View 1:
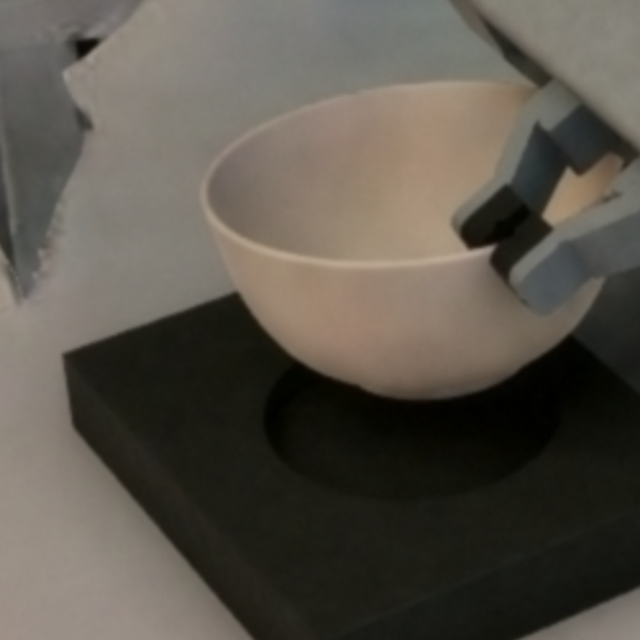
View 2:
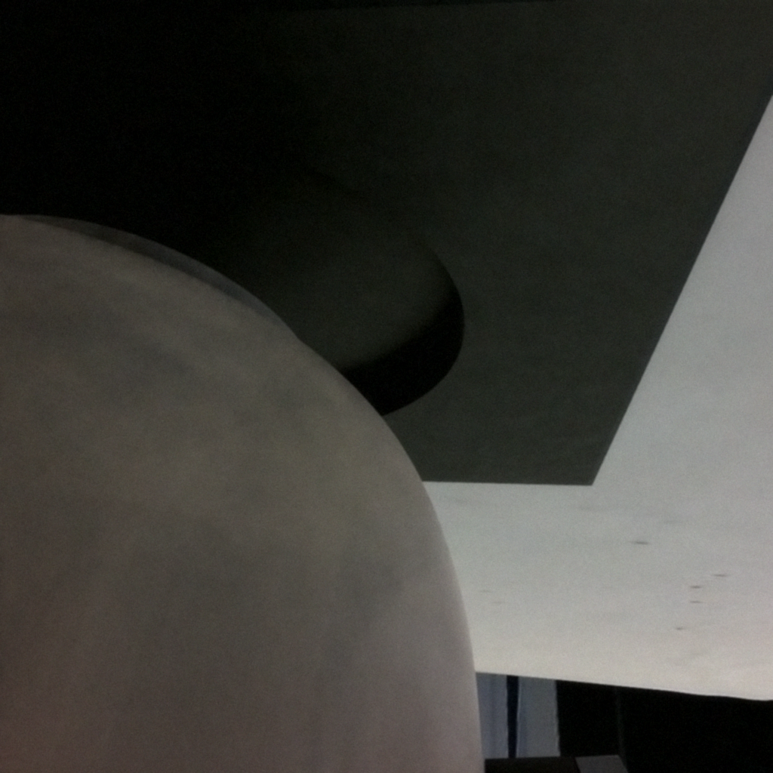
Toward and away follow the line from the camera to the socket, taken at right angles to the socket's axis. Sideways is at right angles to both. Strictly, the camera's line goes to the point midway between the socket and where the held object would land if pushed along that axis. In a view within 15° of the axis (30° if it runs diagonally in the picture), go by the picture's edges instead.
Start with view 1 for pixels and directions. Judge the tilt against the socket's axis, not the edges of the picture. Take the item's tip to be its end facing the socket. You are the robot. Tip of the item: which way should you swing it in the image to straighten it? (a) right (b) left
b
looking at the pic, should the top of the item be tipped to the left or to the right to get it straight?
right
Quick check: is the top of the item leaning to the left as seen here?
Yes.
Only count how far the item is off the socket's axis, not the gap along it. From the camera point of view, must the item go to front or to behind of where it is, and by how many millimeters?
To front, 11 mm
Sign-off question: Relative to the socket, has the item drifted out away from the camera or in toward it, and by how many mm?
Out away from the camera, 11 mm
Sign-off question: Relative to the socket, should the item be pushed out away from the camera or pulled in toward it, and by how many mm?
In toward the camera, 11 mm
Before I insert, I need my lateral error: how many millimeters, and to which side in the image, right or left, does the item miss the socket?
8 mm, right
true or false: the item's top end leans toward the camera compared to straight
false
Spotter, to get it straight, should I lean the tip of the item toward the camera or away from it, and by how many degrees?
Away from the camera, 7.2°
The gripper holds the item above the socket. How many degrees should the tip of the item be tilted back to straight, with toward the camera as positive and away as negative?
-7.2°
